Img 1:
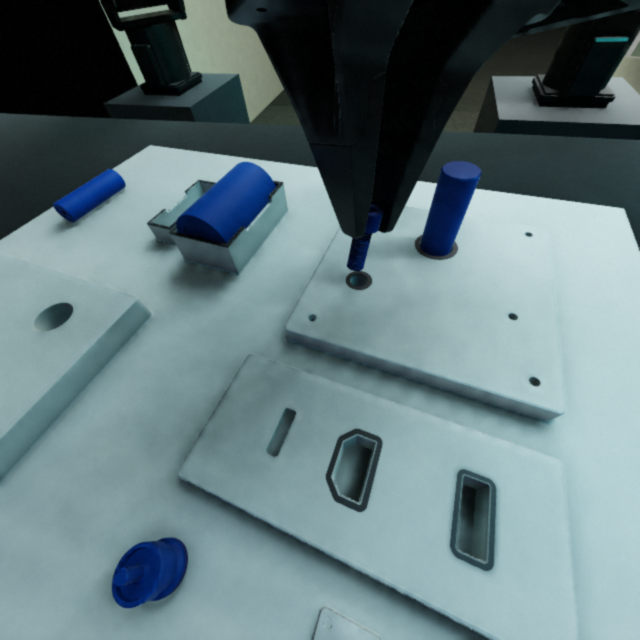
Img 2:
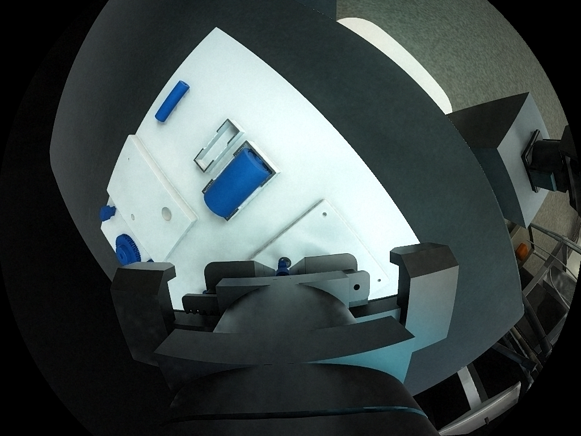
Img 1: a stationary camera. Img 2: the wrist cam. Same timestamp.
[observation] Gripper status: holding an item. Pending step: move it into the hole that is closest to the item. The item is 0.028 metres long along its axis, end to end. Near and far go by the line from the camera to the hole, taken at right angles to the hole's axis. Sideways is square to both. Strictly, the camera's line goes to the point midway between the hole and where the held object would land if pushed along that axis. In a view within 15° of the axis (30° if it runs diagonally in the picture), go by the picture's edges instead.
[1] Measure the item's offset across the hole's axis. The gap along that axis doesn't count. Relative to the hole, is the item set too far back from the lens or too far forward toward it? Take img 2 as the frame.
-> Too far forward toward the lens, 2.1 mm.

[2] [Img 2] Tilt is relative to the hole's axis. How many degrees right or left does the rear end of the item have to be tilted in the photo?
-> 10° left.

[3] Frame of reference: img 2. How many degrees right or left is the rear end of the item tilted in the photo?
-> 10° right.

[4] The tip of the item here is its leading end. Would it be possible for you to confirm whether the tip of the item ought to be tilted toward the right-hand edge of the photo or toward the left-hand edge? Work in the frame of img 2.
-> It ought to be tilted toward the right-hand edge.

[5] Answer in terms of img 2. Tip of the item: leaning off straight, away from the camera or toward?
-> Away

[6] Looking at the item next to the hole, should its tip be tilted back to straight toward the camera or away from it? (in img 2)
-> Its tip should be tilted back toward the camera.

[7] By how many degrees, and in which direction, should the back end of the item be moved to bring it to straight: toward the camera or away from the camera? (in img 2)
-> 9°, away from the camera

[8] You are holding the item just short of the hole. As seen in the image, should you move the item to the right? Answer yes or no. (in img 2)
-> Yes

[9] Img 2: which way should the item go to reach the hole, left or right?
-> right
